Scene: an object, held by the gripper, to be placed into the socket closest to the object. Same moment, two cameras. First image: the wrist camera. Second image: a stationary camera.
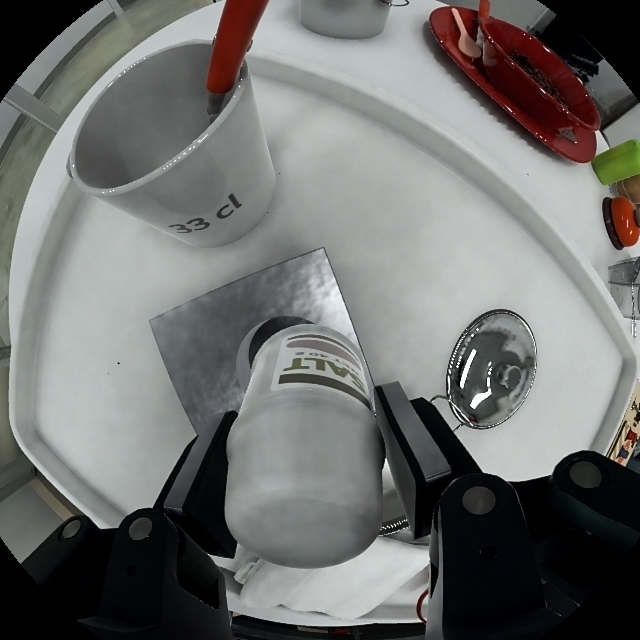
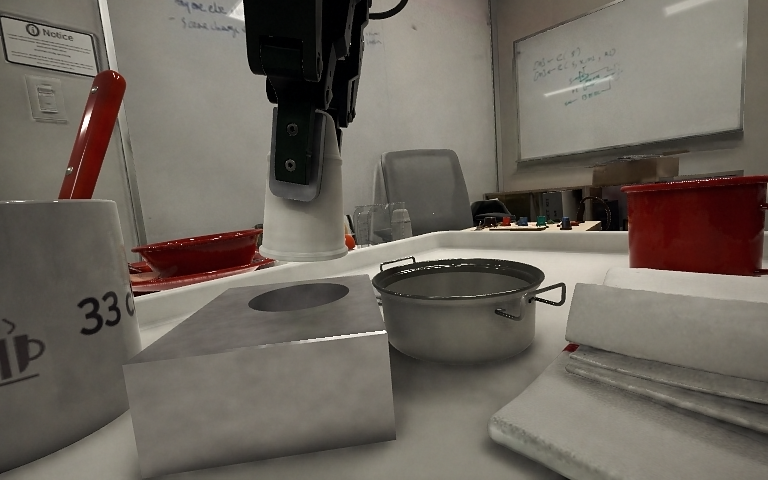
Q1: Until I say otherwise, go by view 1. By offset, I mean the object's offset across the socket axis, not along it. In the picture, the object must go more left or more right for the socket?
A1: More left

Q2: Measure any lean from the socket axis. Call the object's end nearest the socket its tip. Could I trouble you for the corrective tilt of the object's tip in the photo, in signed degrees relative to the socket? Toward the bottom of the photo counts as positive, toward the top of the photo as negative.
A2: +8°

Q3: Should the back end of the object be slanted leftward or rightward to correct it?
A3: It should be slanted rightward.
